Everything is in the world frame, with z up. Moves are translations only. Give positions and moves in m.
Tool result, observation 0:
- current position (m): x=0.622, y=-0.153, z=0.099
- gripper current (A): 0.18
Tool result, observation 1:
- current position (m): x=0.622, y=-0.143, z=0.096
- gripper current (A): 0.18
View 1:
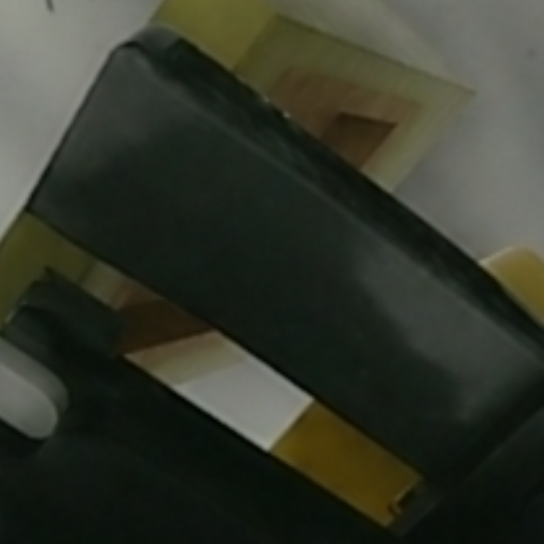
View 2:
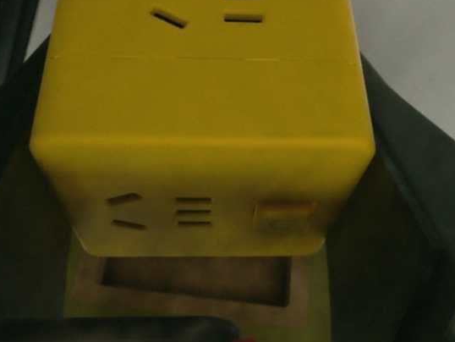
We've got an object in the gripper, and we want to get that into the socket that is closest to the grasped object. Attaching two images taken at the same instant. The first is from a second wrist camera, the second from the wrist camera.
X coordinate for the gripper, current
0.622 m
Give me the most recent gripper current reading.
0.18 A
